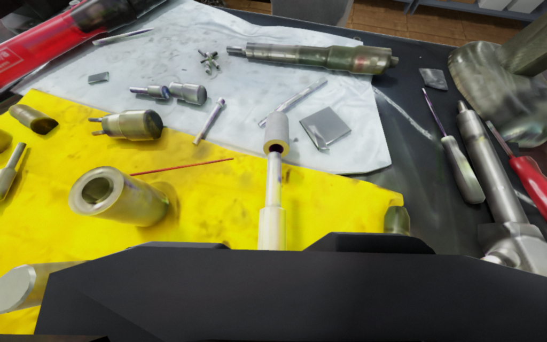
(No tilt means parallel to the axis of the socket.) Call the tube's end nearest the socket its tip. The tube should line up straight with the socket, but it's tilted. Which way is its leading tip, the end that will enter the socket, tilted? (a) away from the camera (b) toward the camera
b

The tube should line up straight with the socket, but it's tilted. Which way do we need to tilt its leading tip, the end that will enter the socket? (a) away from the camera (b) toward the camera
a

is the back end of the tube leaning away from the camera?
yes

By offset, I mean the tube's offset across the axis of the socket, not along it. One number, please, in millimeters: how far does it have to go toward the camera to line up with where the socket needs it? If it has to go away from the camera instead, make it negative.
-5 mm

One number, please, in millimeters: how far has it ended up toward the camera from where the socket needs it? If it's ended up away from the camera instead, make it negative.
+5 mm

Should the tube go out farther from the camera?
Yes
